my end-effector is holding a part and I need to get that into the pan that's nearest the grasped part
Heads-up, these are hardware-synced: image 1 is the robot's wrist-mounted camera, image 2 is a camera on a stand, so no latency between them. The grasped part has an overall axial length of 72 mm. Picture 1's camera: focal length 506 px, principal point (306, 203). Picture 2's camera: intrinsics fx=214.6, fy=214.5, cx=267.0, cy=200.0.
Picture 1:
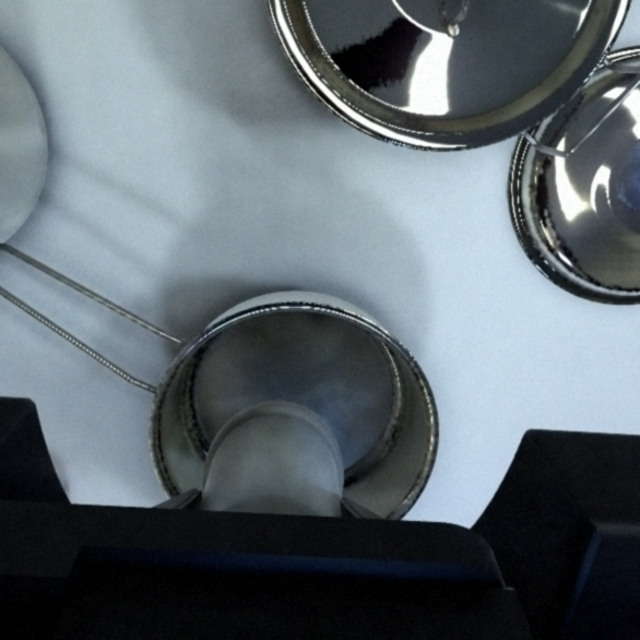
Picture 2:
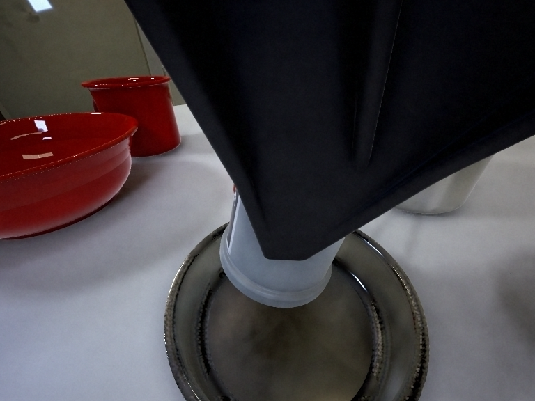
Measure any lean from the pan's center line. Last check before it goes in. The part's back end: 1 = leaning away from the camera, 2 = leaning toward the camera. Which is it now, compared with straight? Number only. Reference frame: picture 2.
2
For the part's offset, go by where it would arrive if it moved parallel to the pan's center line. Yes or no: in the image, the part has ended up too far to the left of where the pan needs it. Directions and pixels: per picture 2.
Yes
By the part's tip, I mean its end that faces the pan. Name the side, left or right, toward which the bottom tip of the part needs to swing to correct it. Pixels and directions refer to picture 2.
right
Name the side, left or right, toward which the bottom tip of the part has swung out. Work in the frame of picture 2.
left
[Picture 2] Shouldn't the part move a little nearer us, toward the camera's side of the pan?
Yes
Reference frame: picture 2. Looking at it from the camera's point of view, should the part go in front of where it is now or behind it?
front
